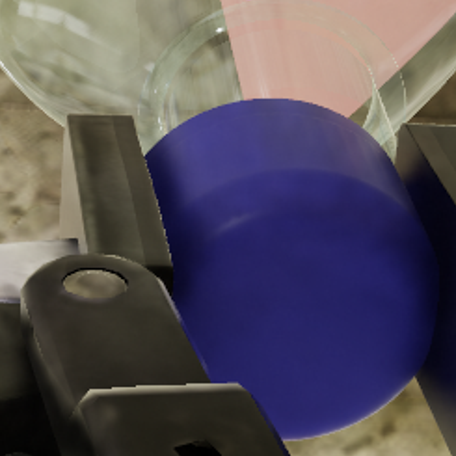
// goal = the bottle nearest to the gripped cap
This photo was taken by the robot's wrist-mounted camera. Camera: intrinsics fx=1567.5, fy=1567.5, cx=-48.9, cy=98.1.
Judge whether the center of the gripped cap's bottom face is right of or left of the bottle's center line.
Left
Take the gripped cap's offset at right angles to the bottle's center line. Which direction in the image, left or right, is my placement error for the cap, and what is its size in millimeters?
Left, 4.1 mm
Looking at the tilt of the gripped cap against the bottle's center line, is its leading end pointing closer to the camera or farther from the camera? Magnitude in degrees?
Farther, 6°
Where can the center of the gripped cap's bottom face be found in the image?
(259, 228)
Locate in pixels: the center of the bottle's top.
(288, 185)
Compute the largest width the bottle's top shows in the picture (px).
233 px
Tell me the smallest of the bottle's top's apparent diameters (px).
187 px
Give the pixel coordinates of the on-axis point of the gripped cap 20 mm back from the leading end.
(292, 329)
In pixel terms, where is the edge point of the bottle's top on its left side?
(175, 209)
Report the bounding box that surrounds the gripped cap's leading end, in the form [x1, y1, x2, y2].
[114, 96, 405, 350]
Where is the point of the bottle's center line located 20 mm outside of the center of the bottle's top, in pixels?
(316, 296)
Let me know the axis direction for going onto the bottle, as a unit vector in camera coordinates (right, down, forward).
[0.04, -0.52, 0.86]
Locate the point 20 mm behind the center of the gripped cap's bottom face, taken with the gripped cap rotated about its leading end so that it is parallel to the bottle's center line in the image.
(286, 348)
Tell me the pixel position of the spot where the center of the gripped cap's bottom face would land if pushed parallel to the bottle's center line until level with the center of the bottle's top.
(251, 189)
